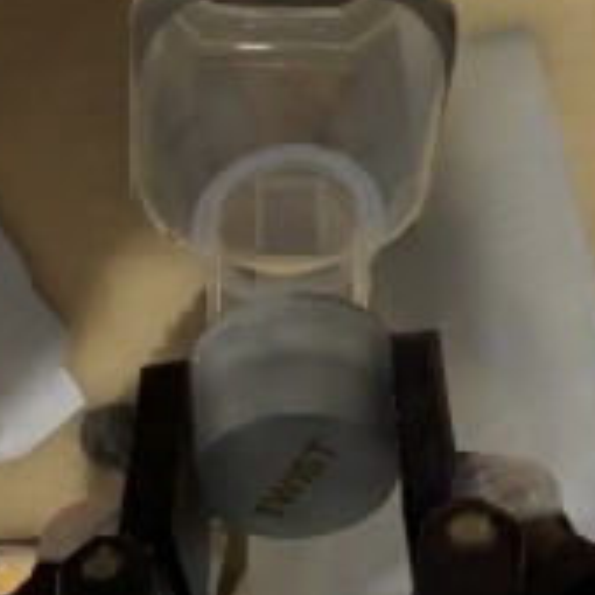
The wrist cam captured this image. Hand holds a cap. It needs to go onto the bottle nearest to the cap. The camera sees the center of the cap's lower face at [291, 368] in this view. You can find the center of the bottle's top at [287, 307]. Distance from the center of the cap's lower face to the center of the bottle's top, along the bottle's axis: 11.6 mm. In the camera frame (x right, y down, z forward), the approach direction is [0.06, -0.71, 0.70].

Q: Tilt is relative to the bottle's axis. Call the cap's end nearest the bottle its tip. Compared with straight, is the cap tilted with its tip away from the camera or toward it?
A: It's tilted with its tip toward the camera.
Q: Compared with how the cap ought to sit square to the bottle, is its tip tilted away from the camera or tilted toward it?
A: Toward it
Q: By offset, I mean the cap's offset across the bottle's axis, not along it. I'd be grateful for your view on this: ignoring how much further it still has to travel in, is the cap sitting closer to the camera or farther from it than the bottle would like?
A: farther
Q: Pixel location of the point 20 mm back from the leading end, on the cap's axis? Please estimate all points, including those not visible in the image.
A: [295, 471]
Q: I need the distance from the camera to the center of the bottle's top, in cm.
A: 19.7 cm
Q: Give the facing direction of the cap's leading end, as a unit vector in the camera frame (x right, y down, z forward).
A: [0.03, -0.77, 0.64]
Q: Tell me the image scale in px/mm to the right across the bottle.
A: 6.4
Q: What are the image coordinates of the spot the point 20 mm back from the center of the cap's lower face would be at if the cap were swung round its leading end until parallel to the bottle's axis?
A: [292, 464]
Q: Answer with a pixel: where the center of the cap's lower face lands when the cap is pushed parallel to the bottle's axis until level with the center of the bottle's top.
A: [291, 319]
